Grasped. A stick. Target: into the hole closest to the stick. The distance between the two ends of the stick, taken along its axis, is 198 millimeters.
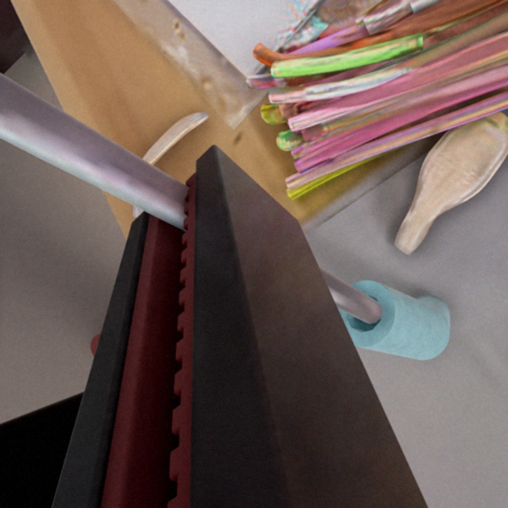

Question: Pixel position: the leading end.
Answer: (371, 312)
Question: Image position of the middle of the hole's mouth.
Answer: (363, 313)
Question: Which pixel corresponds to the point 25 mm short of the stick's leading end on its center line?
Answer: (328, 288)
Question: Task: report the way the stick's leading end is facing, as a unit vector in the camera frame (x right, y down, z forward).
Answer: [0.61, 0.33, 0.72]
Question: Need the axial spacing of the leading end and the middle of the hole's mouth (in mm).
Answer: 3.0
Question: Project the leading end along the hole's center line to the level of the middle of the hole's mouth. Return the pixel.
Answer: (376, 313)
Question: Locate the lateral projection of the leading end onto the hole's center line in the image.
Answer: (358, 311)
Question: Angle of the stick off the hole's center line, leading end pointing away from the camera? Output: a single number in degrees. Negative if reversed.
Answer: +2
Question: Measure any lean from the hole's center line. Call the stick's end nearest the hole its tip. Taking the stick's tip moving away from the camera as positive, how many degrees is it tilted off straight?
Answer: 2°
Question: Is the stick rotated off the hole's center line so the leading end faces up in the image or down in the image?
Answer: down
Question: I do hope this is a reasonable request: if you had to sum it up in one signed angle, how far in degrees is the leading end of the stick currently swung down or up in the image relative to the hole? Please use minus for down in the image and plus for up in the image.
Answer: -5°
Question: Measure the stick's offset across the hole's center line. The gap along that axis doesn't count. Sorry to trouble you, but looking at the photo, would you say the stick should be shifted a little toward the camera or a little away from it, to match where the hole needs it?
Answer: away
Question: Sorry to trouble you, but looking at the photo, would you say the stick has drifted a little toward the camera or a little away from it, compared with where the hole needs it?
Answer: toward
